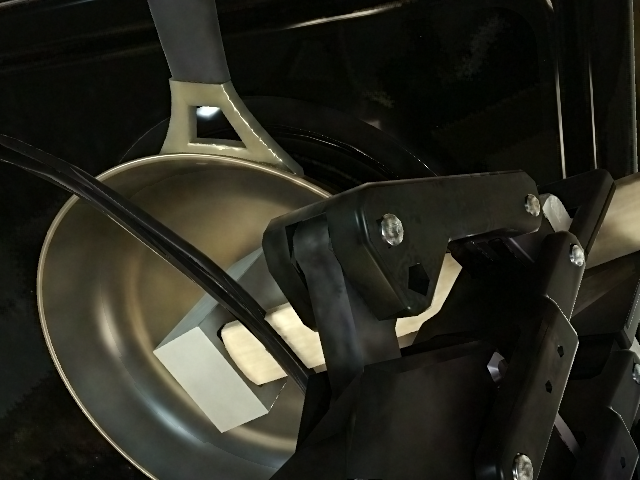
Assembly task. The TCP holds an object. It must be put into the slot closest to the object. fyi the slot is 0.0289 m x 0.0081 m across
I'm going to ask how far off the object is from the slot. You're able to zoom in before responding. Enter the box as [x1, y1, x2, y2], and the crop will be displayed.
[160, 270, 320, 430]
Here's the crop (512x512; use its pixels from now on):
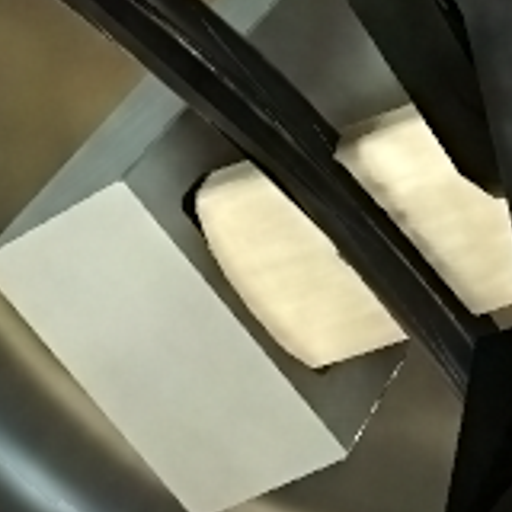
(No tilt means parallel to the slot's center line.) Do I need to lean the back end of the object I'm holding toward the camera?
Yes.
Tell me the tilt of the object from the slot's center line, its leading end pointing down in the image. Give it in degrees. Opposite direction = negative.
-6
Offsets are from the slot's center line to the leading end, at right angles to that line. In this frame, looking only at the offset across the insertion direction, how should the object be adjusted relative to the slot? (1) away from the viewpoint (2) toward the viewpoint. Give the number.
1
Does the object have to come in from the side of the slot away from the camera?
No
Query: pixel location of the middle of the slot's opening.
[263, 274]
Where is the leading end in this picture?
[241, 278]
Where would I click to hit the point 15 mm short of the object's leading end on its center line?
[335, 244]
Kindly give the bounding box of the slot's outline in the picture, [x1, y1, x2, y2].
[175, 167, 346, 381]
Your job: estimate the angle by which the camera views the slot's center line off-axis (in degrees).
48
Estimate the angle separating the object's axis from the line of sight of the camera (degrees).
51
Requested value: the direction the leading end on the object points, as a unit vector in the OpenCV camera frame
[-0.80, 0.35, 0.48]
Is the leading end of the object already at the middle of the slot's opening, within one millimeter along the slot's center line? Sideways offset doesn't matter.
Yes
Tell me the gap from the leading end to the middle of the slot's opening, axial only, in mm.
0.6
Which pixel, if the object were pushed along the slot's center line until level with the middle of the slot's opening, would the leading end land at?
[238, 279]
